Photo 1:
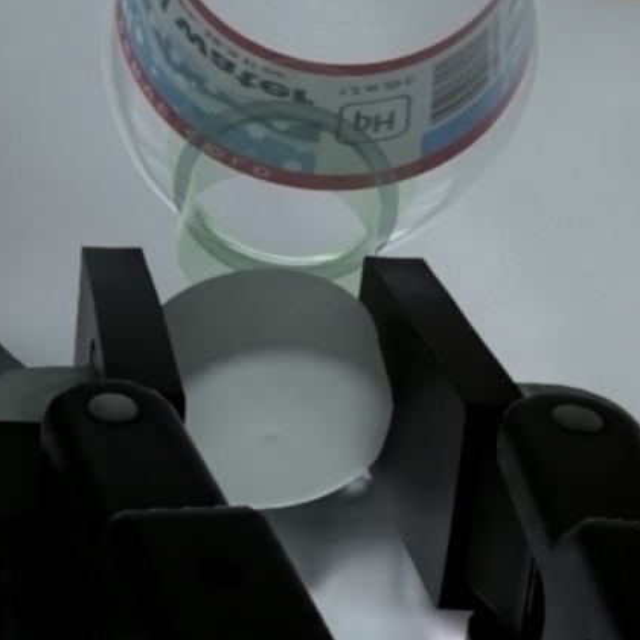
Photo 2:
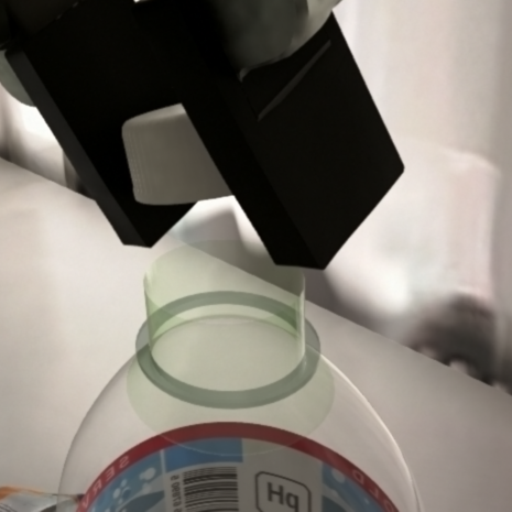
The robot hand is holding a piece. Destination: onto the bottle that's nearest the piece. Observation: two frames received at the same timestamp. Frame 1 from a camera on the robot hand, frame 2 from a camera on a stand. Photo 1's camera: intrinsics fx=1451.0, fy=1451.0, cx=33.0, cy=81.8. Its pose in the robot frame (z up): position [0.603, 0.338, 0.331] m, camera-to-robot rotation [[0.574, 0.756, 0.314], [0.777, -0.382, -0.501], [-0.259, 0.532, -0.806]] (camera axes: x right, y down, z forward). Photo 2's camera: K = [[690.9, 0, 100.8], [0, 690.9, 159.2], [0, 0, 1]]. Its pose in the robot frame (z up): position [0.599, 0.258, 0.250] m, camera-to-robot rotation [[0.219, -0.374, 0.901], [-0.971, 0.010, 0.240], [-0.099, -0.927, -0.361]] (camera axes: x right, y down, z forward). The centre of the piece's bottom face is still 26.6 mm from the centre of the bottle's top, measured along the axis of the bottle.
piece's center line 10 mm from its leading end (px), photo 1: (267, 426)
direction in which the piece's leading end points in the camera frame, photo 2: [0.23, 0.97, 0.11]
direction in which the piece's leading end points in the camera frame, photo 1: [-0.02, -0.60, 0.80]
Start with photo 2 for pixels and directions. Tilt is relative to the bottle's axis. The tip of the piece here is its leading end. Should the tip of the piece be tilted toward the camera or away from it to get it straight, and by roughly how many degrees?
Away from the camera, 13°
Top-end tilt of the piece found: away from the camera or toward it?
The top end is tilted 13° away from the camera.
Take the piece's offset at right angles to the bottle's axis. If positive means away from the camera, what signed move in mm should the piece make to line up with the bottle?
-2 mm
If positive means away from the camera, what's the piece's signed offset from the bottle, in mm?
+2 mm
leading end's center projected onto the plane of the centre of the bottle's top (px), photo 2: (233, 331)
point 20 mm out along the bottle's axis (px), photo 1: (262, 302)
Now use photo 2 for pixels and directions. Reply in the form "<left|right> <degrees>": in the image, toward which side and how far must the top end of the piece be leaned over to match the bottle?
right 10
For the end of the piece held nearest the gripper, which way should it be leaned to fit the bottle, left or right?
right
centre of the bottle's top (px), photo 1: (283, 199)
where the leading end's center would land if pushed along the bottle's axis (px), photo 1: (282, 213)
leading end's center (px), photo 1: (254, 356)
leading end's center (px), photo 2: (228, 177)
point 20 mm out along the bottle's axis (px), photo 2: (220, 224)
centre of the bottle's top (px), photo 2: (225, 338)
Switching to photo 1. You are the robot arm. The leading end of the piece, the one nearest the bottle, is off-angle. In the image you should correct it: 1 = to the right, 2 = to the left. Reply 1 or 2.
1
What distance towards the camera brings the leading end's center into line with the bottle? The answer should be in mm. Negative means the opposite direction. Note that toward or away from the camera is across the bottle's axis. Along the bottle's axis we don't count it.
2
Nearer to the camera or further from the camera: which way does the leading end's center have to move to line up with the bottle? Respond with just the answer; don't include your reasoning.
nearer
